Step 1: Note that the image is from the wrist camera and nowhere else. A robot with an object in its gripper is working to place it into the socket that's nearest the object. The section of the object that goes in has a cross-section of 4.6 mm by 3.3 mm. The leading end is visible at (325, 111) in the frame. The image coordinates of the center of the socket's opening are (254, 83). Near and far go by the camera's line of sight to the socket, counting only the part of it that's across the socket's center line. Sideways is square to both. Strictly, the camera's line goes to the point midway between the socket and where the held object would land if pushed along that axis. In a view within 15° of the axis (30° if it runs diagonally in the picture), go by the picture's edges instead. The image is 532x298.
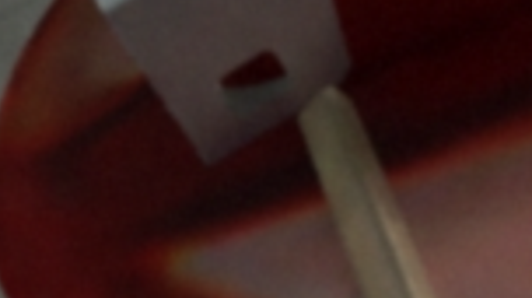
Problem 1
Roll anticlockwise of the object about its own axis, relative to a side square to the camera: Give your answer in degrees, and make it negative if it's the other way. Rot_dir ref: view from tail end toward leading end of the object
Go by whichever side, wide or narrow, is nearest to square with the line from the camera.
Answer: 25.7
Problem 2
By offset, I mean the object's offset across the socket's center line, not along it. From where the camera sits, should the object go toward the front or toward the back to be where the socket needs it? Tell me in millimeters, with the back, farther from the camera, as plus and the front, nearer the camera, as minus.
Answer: -4.2 mm
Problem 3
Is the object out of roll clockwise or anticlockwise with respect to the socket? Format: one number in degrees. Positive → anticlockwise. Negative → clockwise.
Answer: 16.9
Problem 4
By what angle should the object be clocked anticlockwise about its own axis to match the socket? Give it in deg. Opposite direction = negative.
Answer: -16.9
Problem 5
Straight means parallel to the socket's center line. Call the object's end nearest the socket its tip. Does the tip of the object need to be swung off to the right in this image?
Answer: No.
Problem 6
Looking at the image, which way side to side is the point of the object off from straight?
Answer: Right
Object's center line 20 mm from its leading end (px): (375, 236)
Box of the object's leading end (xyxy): [294, 83, 355, 138]
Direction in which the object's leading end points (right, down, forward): [-0.18, -0.49, 0.85]
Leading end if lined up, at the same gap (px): (263, 99)
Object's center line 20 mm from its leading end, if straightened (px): (395, 225)
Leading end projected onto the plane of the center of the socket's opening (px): (315, 95)
